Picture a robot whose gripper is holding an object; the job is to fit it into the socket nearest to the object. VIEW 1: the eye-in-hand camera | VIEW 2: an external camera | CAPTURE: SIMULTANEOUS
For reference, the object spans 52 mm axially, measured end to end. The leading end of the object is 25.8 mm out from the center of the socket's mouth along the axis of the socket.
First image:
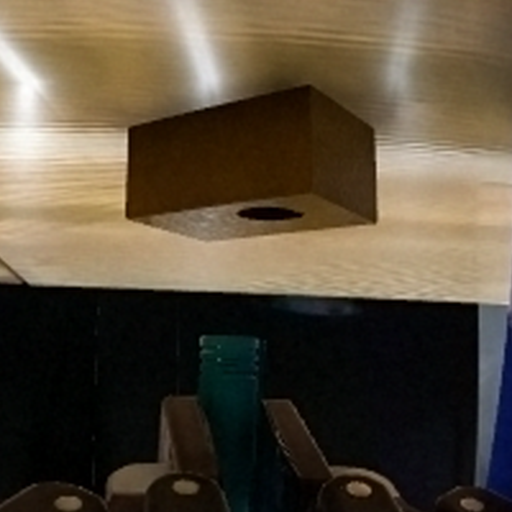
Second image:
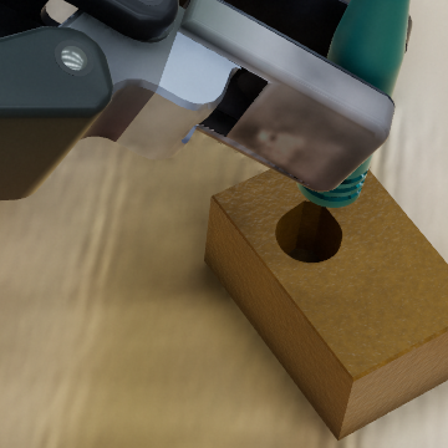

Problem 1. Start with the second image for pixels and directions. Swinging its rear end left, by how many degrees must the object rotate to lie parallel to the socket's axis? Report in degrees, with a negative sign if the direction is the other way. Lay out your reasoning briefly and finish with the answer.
Leading end at (329, 178)
30 mm back along its center line: (363, 66)
If it were straight, that would be at (352, 63)
The difference has a component of 10.8 px right
At about 6.29 px/mm, that's 10.8 / 6.29 = 1.7 mm
Its rear end leans asin(1.7 / 30) = 3° that way, so its leading end points left
Answer: 3

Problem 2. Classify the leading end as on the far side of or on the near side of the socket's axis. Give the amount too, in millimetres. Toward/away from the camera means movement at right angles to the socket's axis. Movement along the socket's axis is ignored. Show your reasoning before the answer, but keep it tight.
The second image: leading end at (329, 178), socket at (309, 231)
The first image: leading end at (233, 336), socket at (270, 214)
Let g be the gap along the axis, d the offset away from the second image's camera, and s the offset to the right in the second image
s ≈ 1.7 mm
In the second image it looks 9.6 mm out along the axis: 0.6 g + 0.8 d = 9.6
In the first image it looks 25.2 mm out along the axis: 0.97 g + 0.05 d + 0.22 s = 25.2
Solving: g = 26.0 mm, d = -7.5 mm
Answer: 7.5 mm to the near side

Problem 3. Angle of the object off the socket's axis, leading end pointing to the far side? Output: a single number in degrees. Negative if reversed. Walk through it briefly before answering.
Leading end at (329, 178)
30 mm back along its center line: (363, 66)
If it were straight, that would be at (352, 63)
The difference has a component of 0.6 px to the near side
At about 4.65 px/mm, that's 0.6 / 4.65 = 0.1 mm
Its rear end leans asin(0.1 / 30) = 0° that way
Answer: 0

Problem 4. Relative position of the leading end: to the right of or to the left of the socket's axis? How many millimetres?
1.7 mm right
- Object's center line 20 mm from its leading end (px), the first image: (228, 432)
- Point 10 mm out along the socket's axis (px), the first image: (270, 261)
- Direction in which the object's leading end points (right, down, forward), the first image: [0.05, -1.00, 0.03]
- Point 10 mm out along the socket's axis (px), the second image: (315, 199)
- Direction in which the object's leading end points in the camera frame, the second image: [-0.18, 0.59, 0.79]
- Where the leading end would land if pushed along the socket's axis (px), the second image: (312, 263)
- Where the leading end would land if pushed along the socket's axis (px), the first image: (235, 214)

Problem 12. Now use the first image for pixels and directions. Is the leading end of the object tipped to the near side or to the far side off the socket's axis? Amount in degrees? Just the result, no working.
3° to the near side

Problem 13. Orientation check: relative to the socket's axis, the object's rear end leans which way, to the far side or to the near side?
Far side
